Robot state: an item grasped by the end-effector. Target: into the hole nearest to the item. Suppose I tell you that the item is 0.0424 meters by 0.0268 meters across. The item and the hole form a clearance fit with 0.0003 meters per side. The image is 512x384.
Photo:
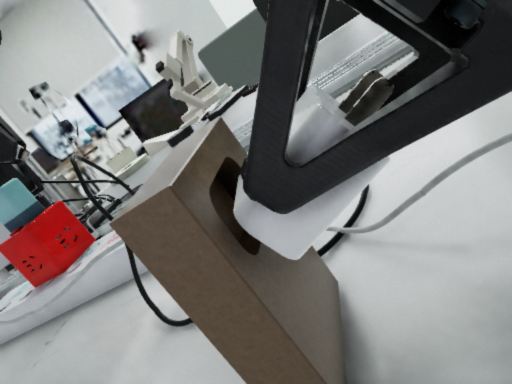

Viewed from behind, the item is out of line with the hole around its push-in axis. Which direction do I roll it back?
Clockwise

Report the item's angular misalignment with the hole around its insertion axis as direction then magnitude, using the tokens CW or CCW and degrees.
CCW 4

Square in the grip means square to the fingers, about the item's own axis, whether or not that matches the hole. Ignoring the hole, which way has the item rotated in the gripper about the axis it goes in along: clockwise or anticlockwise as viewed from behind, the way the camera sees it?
anticlockwise

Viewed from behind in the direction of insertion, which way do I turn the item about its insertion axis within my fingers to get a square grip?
Clockwise

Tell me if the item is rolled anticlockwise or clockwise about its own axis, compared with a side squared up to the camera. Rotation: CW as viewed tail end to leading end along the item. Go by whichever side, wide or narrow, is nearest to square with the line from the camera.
Anticlockwise

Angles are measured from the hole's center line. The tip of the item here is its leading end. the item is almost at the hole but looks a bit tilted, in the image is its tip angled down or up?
its tip is angled down.

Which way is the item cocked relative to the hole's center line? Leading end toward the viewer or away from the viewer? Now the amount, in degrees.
Away, 4 deg

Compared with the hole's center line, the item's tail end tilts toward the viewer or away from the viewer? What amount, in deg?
Toward, 4 deg

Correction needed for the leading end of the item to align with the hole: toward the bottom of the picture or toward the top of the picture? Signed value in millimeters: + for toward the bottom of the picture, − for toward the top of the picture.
-8.1
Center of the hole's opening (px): (241, 202)
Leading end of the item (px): (267, 213)
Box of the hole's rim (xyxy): [209, 157, 266, 255]
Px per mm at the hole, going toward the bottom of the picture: 2.9
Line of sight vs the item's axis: 68 deg
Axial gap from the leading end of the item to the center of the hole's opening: 6.5 mm
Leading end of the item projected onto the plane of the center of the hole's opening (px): (252, 222)
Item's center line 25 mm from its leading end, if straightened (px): (330, 178)
